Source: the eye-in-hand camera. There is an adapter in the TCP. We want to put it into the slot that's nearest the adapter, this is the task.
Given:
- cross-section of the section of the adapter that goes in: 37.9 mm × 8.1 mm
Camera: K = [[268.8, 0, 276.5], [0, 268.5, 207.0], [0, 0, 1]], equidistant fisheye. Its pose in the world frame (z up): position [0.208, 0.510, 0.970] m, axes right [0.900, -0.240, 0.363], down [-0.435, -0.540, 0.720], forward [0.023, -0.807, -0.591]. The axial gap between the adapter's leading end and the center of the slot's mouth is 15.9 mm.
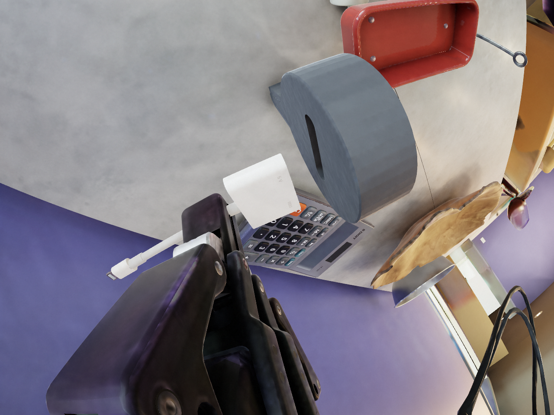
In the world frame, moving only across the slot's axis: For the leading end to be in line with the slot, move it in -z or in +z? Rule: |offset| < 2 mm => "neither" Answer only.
-z
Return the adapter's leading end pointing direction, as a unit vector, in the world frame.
[1.00, 0.01, 0.06]
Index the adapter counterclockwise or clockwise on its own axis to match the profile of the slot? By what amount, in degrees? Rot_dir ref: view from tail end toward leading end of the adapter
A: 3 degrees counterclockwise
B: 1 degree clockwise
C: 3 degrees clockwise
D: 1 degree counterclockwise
A
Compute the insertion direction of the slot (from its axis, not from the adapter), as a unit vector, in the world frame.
[1.00, 0.00, 0.00]
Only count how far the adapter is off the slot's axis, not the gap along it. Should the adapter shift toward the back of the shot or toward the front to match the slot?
Toward the front
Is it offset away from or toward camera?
Away
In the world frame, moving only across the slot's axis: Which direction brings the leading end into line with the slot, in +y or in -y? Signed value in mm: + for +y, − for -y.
8
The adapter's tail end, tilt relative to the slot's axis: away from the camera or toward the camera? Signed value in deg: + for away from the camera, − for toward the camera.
3
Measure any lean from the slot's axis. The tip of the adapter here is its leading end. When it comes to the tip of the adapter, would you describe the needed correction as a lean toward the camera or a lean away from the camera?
Away
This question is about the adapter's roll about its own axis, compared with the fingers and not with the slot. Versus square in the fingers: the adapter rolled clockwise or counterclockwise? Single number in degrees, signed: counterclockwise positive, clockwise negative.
-4
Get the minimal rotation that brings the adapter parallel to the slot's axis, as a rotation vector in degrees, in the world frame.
[0, 4, -1]
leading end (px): [291, 183]
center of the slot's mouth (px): [315, 150]
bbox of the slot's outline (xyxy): [305, 114, 324, 180]
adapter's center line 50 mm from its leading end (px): [194, 226]
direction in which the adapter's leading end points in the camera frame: [0.92, -0.40, -0.03]
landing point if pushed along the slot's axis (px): [322, 168]
